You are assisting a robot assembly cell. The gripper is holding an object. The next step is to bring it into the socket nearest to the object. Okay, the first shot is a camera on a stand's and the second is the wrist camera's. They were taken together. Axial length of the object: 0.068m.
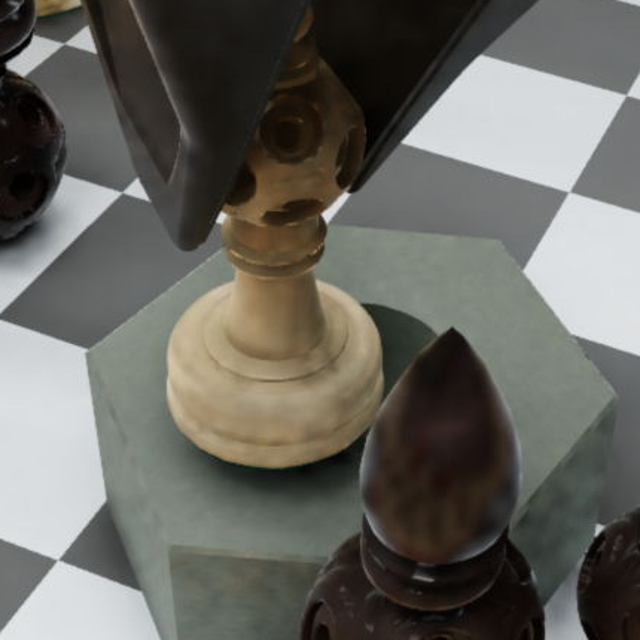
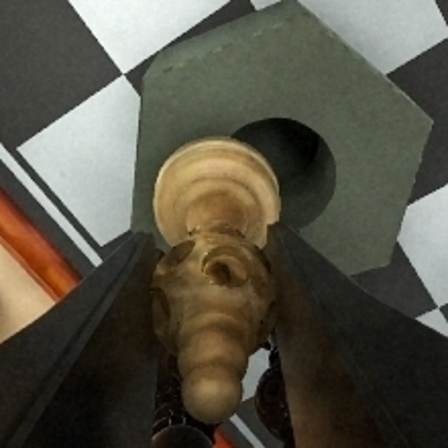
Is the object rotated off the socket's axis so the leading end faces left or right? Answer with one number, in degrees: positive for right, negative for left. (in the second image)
-1
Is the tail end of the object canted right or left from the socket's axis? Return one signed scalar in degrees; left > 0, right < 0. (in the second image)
-1
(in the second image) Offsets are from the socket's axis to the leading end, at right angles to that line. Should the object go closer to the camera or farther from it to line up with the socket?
Closer
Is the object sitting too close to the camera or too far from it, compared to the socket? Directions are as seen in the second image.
Too far
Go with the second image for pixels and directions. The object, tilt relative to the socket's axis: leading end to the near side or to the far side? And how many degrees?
0°
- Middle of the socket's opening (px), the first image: x=354, y=372
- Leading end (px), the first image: x=277, y=393
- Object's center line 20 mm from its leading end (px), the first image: x=275, y=281
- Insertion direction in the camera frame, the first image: [-0.10, 0.77, 0.63]
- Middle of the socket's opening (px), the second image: x=274, y=179
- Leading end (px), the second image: x=218, y=193
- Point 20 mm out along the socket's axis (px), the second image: x=280, y=217
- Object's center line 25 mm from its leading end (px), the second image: x=215, y=247
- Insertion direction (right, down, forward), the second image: [0.02, -0.43, 0.90]
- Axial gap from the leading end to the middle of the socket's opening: 4.5 mm
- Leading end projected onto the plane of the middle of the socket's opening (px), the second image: x=218, y=185
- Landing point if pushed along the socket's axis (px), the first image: x=278, y=416
